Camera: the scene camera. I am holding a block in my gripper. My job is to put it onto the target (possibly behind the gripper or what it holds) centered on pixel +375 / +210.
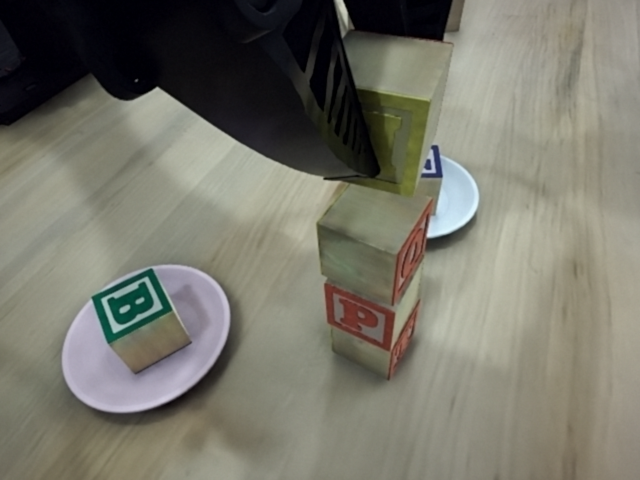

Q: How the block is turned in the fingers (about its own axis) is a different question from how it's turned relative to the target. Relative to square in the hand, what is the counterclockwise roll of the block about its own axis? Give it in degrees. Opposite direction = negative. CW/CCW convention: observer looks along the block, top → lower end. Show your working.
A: Across its lower end, its midline runs from (331,145) to (424,164)
Square in the fingers, that would run from (333,141) to (423,168)
So it's rolled about 7° counterclockwise
So: 7
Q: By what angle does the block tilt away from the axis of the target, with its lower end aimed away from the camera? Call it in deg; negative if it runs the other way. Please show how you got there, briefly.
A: If it were straight, the block would be seen about 53° from end-on
It's seen about 53° from end-on
Its top leans 53 - 53 = 0°
So: 0
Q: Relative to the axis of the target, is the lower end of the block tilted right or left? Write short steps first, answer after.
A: Lower end at (376,154)
20 mm back along its center line: (382,93)
If it were straight, that would be at (379,93)
The difference has a component of 2.6 px right
At about 3.82 px/mm, that's 2.6 / 3.82 = 0.7 mm
Its top leans asin(0.7 / 20) = 2° that way, so its lower end points left
So: Left
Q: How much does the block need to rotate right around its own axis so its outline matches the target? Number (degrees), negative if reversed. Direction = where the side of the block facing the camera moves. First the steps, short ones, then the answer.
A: Across its lower end, its midline runs from (331,145) to (424,164)
Matched to the target, that would run from (334,140) to (422,169)
So it's rolled about 10° right
So: -10
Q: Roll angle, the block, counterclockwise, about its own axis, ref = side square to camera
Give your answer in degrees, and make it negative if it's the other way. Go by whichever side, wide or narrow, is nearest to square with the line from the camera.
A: -13
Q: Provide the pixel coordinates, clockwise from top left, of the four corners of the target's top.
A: (356,172), (434,198), (399,256), (315,222)
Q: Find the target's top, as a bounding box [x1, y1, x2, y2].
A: [315, 172, 434, 256]
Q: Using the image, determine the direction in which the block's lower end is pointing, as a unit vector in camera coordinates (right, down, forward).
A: [0.03, 0.66, 0.75]
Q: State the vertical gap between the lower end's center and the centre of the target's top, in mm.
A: 22.9 mm
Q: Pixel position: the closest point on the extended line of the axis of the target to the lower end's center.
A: (378,155)
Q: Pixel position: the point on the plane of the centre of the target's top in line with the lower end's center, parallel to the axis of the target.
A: (374,209)
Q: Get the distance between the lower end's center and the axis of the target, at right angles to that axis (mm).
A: 0.6 mm
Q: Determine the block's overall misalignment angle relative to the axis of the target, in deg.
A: 2 deg
